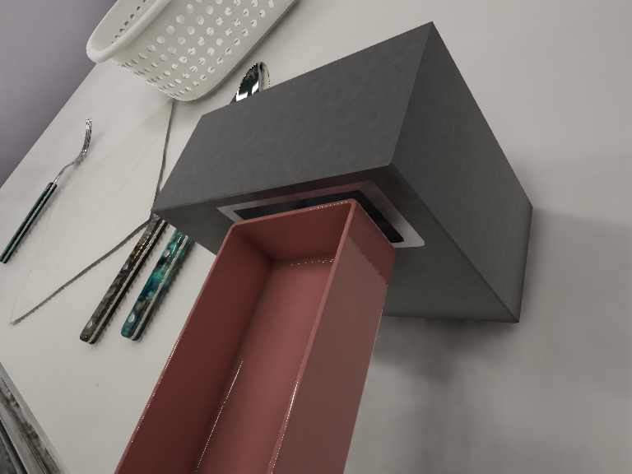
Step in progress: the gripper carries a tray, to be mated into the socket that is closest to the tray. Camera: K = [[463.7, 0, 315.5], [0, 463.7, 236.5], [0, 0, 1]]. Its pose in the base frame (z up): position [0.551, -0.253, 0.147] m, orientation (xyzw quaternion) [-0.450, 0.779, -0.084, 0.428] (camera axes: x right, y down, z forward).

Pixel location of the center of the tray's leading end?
(311, 234)
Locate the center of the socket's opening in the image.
(314, 225)
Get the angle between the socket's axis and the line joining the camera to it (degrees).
63
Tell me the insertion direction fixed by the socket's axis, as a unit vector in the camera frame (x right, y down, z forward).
[0.30, -0.85, 0.43]
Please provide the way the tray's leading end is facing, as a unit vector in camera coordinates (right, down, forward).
[0.29, -0.81, 0.51]
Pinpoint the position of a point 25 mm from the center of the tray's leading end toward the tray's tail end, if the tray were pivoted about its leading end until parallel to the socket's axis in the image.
(282, 314)
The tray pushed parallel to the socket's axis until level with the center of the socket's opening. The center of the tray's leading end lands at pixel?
(314, 225)
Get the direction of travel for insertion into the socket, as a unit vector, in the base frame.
[0.79, -0.62, 0.00]
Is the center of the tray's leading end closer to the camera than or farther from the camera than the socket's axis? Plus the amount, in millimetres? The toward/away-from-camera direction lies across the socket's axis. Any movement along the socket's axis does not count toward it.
0 mm
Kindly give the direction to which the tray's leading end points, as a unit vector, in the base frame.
[0.82, -0.56, -0.06]
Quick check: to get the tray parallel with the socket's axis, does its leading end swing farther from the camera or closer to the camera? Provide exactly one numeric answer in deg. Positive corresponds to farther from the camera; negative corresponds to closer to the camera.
-5
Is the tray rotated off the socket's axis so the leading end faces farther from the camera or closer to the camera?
Farther
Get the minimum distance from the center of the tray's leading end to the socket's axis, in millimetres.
0
